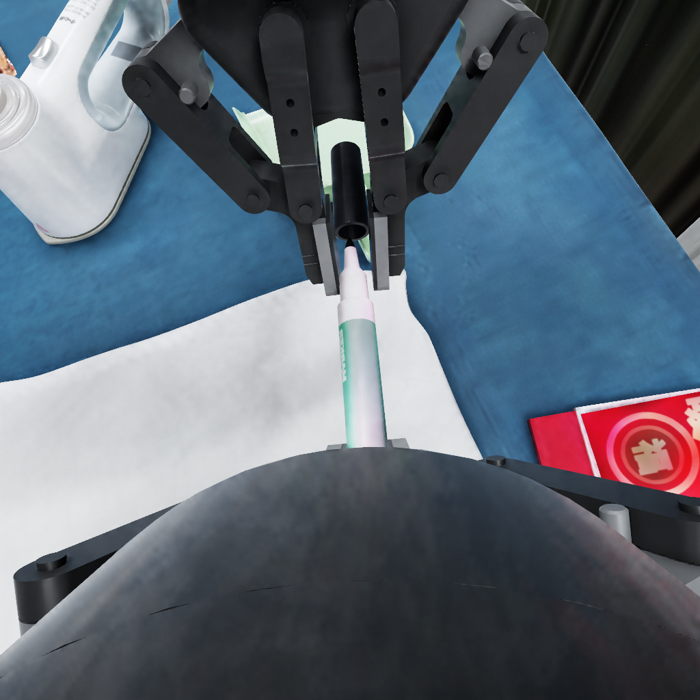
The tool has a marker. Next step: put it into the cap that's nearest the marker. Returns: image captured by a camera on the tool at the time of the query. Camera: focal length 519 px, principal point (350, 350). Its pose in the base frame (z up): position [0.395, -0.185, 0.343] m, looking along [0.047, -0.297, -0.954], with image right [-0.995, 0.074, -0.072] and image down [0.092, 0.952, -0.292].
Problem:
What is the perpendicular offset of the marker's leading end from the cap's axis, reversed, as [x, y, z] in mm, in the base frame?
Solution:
[-1.5, 0.0, 0.4]
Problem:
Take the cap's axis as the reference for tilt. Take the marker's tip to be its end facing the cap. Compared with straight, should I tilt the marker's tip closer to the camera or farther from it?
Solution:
Closer to the camera.
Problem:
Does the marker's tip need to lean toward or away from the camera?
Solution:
It needs to lean toward the camera.
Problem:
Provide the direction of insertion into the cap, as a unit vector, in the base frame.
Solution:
[0.00, -1.00, -0.02]
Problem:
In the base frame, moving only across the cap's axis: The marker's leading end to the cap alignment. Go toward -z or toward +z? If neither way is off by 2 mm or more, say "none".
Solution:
none
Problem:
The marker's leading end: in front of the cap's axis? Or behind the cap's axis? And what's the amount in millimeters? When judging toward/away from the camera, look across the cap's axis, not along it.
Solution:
0 mm
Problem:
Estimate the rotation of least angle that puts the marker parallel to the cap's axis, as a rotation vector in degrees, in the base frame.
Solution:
[-7, 0, 0]
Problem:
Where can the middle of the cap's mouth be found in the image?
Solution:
(352, 232)
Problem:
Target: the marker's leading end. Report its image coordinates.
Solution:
(349, 238)
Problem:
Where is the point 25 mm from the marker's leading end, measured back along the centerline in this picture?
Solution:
(353, 287)
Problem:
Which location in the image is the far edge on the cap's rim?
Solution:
(352, 239)
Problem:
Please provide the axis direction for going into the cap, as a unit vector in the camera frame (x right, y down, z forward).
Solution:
[-0.07, -0.95, 0.32]
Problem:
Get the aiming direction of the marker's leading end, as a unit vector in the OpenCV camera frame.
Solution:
[-0.07, -0.90, 0.43]
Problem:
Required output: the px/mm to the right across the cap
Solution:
2.3
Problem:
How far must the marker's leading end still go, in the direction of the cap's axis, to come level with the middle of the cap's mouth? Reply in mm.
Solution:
3 mm
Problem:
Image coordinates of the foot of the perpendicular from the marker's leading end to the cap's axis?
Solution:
(352, 238)
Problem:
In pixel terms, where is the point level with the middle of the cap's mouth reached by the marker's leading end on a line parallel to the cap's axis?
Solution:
(348, 232)
